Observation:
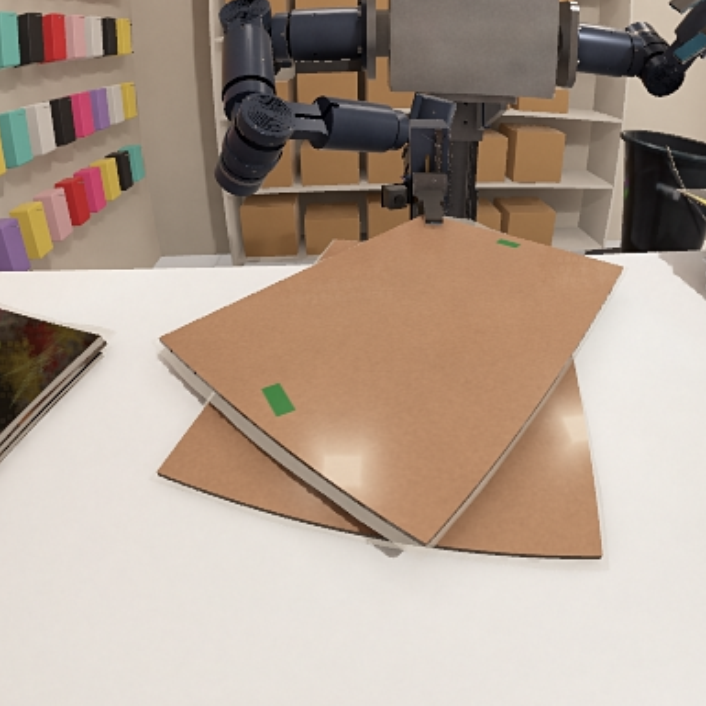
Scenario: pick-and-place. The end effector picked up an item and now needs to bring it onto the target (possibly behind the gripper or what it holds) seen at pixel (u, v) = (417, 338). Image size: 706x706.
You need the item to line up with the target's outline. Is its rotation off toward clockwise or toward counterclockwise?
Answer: It's off toward clockwise.

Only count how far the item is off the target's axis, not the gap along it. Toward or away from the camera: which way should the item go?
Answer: Toward the camera

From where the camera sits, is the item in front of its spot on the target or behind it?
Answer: behind

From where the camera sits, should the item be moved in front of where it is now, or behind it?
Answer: in front

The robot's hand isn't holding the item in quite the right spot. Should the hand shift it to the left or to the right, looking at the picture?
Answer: It should shift it to the left.

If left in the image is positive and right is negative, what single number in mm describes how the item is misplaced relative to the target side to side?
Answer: -7.7 mm
